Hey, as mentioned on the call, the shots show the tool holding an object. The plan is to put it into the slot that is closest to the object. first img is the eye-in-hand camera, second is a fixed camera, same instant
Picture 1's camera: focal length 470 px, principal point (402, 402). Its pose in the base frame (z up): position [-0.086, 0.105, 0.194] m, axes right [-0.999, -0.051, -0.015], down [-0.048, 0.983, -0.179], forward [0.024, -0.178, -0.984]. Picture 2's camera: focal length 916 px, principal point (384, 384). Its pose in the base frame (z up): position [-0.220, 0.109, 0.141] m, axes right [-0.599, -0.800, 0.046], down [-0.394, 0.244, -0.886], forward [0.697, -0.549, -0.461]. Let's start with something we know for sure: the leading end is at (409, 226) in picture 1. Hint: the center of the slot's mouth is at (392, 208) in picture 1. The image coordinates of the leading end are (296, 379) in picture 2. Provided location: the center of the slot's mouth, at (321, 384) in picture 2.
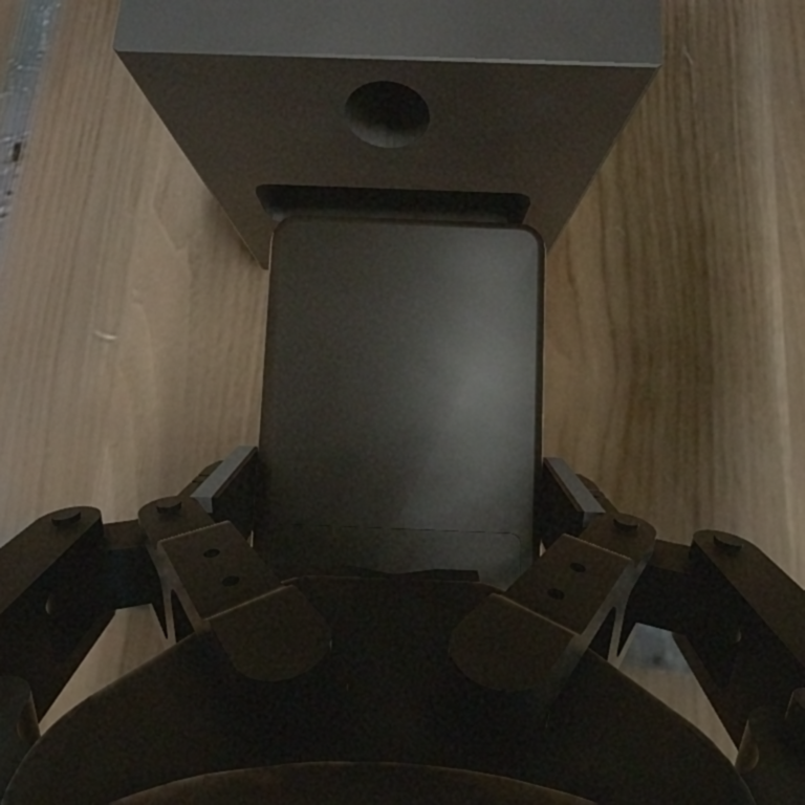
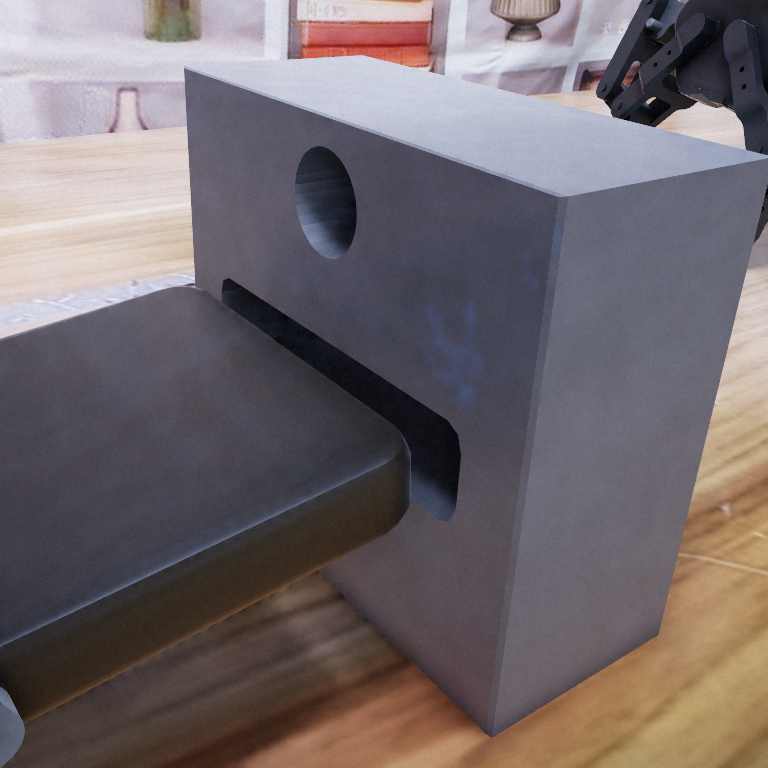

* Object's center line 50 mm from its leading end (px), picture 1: (403, 382)
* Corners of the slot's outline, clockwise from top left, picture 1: (250, 183), (534, 193), (518, 231), (270, 221)
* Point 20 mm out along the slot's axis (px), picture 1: (389, 264)
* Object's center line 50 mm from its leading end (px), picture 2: (50, 476)
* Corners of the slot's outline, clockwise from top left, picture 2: (220, 272), (463, 430), (453, 531), (223, 353)
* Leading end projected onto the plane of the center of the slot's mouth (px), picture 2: (338, 368)
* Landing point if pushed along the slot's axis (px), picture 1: (410, 197)
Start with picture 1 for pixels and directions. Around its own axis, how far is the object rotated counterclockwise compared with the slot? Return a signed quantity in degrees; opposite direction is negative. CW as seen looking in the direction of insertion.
-1
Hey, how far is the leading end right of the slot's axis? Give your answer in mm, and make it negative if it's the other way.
5.7
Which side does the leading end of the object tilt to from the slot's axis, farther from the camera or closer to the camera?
Closer
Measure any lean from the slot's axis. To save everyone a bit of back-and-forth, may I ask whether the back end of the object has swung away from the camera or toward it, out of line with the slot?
Away
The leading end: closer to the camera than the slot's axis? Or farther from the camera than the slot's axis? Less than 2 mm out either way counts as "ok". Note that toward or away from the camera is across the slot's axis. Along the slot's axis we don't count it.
Closer
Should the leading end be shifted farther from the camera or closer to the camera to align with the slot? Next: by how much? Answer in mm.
Farther, 6.8 mm
